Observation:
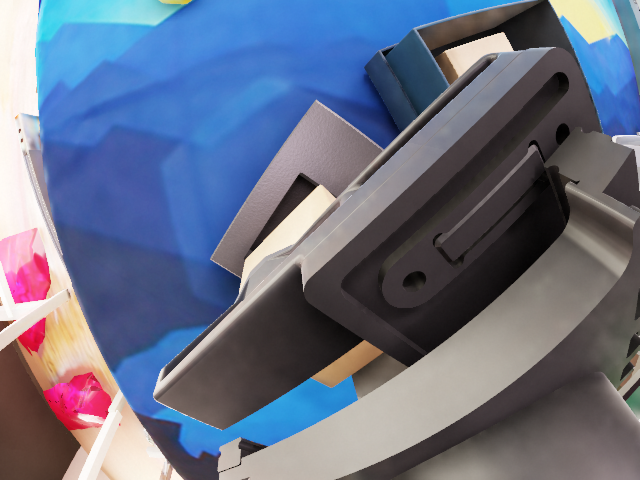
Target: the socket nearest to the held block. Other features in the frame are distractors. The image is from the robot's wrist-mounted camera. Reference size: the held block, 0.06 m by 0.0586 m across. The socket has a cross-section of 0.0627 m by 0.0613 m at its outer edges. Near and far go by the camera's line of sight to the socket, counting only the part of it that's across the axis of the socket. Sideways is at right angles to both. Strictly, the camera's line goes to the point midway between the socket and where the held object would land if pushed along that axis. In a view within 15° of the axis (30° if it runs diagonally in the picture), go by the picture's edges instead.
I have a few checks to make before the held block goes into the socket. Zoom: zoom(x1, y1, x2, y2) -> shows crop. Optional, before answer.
zoom(160, 40, 460, 340)
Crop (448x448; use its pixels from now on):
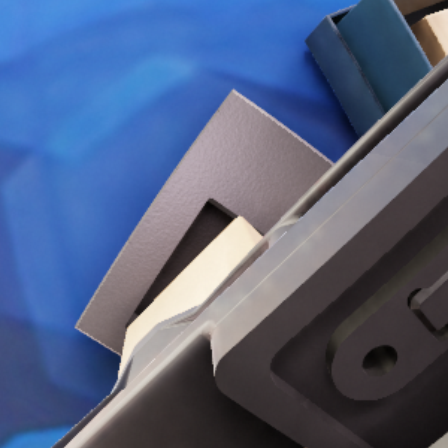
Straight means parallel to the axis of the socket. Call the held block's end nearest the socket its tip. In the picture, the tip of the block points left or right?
right
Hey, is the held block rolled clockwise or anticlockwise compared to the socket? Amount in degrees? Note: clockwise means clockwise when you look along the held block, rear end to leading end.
Clockwise, 9°
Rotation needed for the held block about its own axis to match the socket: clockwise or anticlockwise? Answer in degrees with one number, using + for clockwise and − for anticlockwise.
-9
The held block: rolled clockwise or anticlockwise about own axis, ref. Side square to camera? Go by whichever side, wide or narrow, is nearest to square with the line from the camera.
Anticlockwise
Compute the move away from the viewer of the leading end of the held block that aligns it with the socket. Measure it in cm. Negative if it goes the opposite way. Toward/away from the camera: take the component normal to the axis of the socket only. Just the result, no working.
-0.4
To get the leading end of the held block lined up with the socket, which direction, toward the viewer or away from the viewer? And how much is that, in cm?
Toward, 0.4 cm
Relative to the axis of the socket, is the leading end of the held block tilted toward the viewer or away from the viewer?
Toward
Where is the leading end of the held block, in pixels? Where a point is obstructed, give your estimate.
(236, 322)
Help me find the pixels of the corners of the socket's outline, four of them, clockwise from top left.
(210, 196), (330, 281), (246, 400), (124, 327)
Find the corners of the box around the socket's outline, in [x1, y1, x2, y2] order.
[124, 196, 330, 400]
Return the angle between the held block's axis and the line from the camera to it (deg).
29°
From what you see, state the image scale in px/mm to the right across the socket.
2.5
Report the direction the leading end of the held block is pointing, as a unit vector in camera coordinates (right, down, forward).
[-0.12, -0.43, 0.89]
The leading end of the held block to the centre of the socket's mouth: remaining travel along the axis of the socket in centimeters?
Hard to tell from nearly end-on: about 0.7 to 2.6 cm. A side view would help.
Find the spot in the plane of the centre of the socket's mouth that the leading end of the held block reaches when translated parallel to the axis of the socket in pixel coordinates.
(231, 313)
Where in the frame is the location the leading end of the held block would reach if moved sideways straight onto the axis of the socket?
(233, 311)
